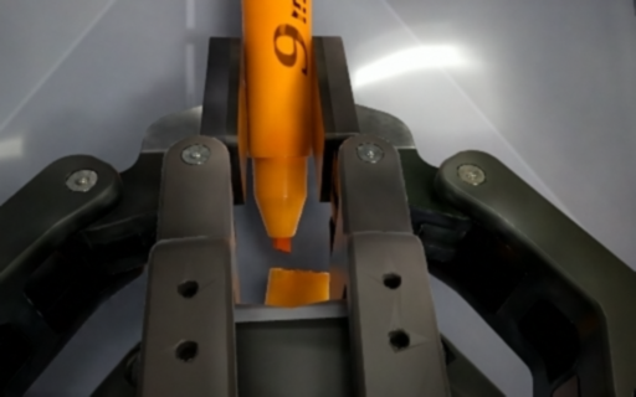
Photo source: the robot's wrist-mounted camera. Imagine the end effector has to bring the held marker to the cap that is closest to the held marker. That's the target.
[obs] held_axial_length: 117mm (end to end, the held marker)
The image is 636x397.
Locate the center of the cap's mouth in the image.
(299, 270)
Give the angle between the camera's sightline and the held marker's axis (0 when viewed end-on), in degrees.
77
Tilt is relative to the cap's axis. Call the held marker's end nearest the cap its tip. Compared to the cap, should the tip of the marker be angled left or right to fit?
Left.
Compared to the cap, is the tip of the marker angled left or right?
Right.
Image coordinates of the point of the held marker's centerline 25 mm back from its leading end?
(281, 160)
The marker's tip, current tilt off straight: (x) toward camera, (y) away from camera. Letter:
y
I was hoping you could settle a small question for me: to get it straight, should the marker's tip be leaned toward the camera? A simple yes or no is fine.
Yes
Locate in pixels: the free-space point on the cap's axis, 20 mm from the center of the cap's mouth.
(306, 197)
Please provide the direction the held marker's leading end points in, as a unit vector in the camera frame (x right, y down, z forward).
[0.01, 0.99, 0.11]
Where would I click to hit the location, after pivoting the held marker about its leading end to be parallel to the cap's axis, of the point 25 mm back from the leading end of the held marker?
(292, 162)
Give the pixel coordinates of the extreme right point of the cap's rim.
(325, 273)
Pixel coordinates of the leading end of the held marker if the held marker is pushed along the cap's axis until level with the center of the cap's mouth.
(282, 269)
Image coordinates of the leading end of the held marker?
(283, 253)
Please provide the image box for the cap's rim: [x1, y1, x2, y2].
[274, 268, 325, 273]
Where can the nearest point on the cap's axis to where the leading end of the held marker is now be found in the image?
(301, 255)
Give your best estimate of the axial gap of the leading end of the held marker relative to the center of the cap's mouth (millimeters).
4.2
